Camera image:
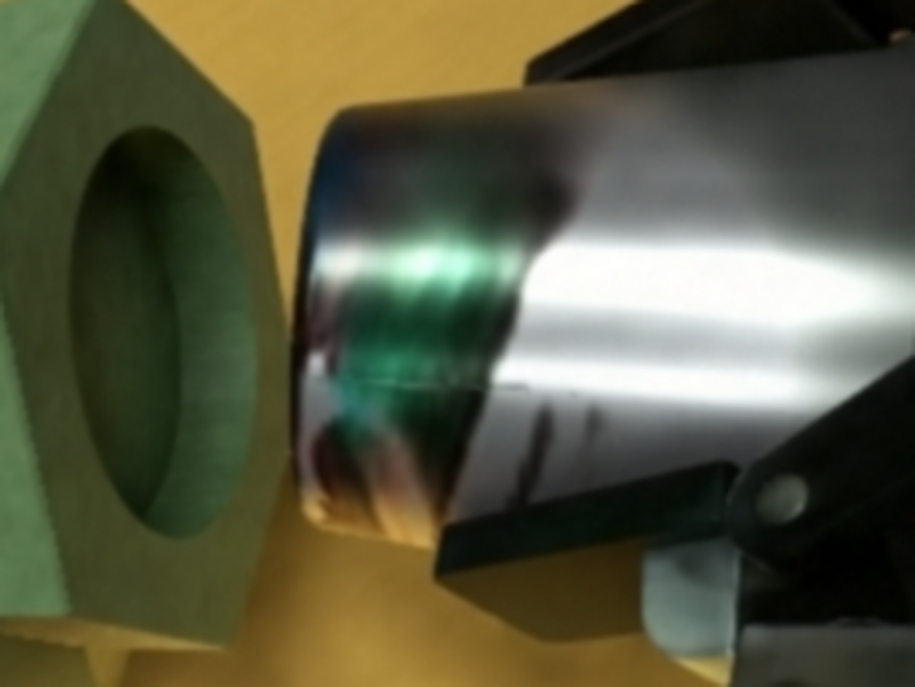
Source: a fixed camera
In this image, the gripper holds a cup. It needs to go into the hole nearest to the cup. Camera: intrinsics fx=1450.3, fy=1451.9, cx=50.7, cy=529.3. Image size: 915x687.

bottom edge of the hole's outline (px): (193, 536)
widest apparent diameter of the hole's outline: 415 px
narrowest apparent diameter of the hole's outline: 184 px
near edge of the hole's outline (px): (71, 346)
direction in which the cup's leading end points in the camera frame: [-0.95, -0.09, 0.30]
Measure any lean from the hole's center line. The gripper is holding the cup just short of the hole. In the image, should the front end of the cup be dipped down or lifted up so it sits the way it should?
down
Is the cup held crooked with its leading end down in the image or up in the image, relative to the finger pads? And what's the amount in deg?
down, 3°
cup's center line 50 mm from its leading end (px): (742, 337)
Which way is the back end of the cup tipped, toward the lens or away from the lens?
Away from the lens
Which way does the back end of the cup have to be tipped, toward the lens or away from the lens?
Toward the lens
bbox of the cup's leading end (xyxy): [285, 109, 348, 522]
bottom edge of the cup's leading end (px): (307, 521)
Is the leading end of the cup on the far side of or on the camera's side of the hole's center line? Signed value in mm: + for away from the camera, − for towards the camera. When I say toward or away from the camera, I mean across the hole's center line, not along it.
0
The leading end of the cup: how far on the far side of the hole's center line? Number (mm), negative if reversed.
0
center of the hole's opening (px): (173, 334)
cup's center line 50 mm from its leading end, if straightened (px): (746, 273)
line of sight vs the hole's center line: 64°
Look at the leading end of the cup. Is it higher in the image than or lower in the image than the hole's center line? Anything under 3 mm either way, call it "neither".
neither
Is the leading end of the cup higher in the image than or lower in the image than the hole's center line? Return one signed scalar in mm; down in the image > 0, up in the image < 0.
0
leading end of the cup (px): (320, 320)
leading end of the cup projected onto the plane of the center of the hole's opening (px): (173, 336)
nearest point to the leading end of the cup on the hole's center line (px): (320, 318)
